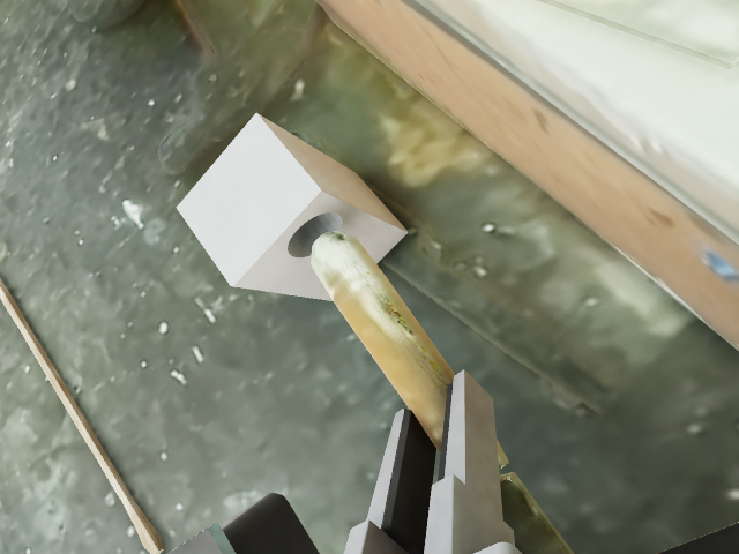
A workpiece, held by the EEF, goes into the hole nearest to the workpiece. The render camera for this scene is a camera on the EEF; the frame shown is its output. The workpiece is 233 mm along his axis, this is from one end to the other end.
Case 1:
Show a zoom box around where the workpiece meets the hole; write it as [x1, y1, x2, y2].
[210, 160, 520, 470]
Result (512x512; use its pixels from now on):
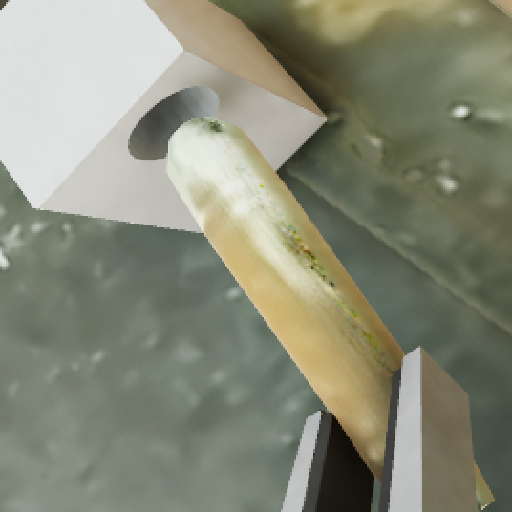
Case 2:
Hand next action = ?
Tilt the workpiece's tail end 4° right, pivoting on its leading end. Move the workpiece 1.9 mm left and 2.0 mm to the far side. Then guide it straight in.
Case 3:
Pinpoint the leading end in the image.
(192, 132)
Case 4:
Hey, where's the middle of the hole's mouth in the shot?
(174, 124)
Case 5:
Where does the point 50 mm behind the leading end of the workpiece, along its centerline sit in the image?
(322, 320)
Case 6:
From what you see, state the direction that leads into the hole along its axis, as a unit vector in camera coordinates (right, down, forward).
[-0.59, -0.72, 0.37]
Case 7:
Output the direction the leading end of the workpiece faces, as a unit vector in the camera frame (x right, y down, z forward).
[-0.54, -0.75, 0.38]
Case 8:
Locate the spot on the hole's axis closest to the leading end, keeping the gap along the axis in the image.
(188, 141)
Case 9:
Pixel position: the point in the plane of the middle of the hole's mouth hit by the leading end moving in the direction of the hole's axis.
(178, 115)
